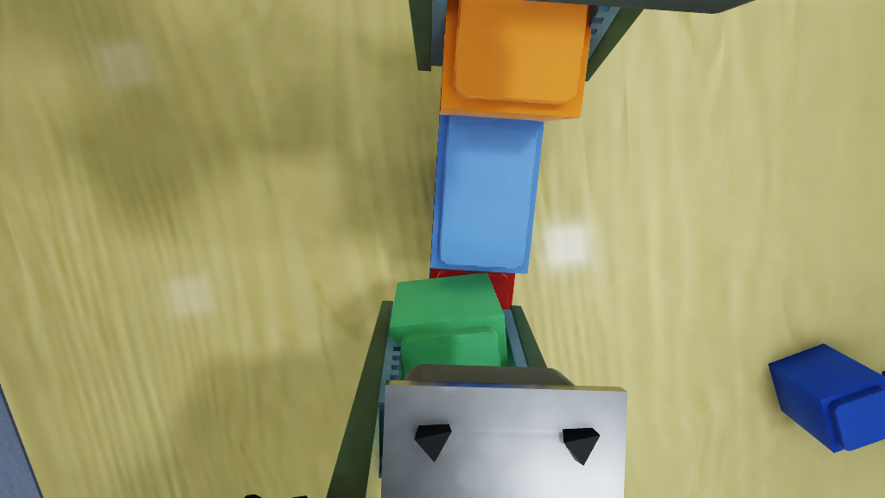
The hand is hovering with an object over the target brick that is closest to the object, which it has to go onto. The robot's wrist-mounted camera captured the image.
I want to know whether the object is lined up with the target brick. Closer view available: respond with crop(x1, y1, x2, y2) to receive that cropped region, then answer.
crop(350, 220, 550, 420)
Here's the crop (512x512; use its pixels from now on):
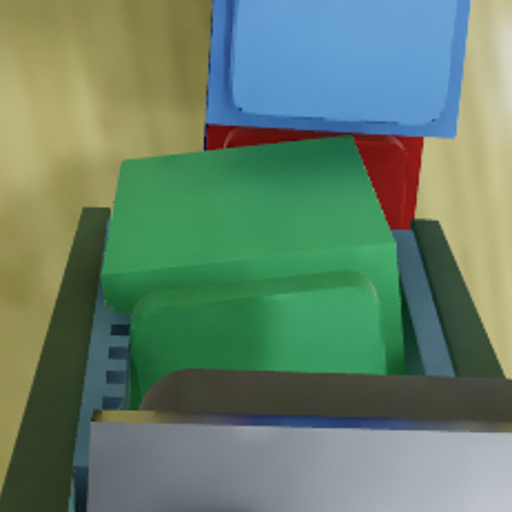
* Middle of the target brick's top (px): (310, 226)
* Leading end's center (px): (248, 254)
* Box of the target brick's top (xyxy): [211, 130, 412, 317]
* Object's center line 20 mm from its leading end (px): (255, 316)
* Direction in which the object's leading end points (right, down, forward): [-0.03, -0.26, 0.97]
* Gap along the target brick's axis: 7 mm
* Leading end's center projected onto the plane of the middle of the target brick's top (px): (247, 235)
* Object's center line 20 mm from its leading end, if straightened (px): (251, 313)
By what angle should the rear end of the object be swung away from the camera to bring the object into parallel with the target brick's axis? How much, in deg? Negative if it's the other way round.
-2
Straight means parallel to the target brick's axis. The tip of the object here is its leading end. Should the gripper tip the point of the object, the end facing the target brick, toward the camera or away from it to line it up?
Away from it
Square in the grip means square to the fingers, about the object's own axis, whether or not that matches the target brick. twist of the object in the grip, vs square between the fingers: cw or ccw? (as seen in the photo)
ccw
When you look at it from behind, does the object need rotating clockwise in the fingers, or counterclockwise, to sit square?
clockwise
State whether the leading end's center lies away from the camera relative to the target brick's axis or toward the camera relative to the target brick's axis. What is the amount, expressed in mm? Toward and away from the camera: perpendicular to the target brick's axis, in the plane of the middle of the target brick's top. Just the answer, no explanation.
0 mm
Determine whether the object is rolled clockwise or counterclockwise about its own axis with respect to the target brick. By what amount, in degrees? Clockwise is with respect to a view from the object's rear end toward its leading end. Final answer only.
10 degrees counterclockwise
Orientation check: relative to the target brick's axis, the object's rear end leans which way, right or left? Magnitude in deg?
1 degree right
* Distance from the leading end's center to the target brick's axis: 9 mm
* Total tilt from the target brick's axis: 2 degrees
